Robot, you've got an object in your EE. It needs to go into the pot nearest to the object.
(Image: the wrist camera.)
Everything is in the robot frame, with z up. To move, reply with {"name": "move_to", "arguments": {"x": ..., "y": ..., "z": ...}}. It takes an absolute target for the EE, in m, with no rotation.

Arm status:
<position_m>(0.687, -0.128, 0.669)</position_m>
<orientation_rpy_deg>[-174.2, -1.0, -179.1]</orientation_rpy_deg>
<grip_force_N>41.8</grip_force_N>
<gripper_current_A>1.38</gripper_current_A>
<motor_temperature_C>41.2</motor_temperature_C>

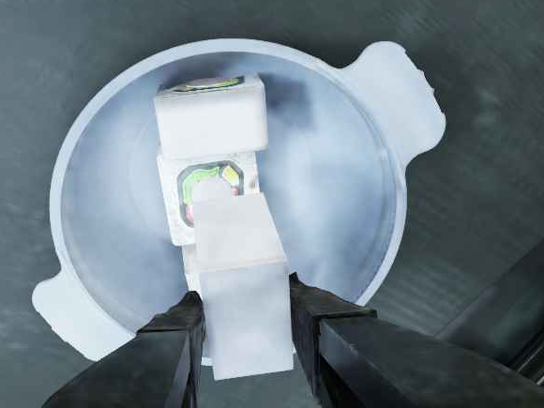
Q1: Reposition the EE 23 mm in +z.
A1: {"name": "move_to", "arguments": {"x": 0.687, "y": -0.128, "z": 0.692}}
